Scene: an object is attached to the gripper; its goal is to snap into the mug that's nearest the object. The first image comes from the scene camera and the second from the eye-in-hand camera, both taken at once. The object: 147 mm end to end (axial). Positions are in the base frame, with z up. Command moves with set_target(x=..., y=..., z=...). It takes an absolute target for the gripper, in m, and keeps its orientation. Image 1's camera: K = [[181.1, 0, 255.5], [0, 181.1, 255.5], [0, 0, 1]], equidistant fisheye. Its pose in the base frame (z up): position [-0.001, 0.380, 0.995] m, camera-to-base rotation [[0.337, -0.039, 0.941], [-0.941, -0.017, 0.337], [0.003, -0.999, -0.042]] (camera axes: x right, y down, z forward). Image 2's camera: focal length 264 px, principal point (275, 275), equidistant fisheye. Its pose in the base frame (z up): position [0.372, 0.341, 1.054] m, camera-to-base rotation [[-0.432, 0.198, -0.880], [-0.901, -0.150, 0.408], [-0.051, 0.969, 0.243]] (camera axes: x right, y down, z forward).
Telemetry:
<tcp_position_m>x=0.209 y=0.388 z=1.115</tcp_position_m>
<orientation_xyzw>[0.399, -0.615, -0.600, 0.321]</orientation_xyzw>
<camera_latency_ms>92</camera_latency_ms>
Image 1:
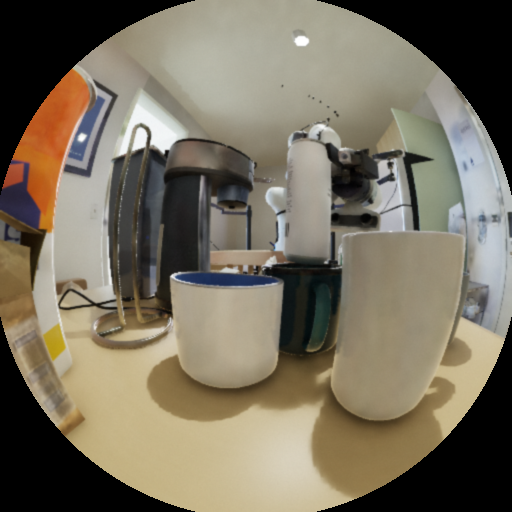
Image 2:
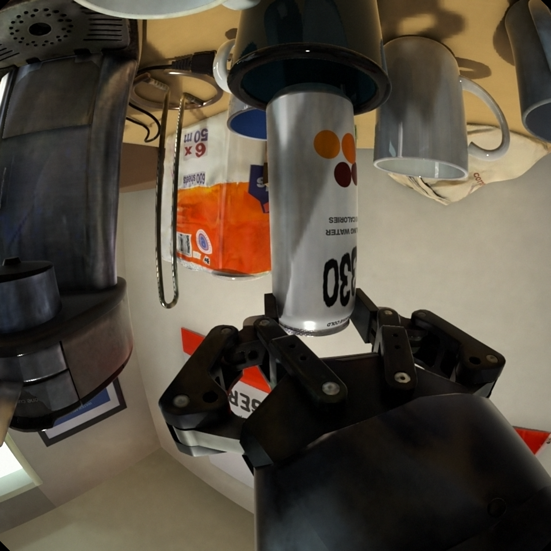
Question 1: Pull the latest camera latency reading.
92 ms

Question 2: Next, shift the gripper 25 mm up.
set_target(x=0.209, y=0.388, z=1.140)
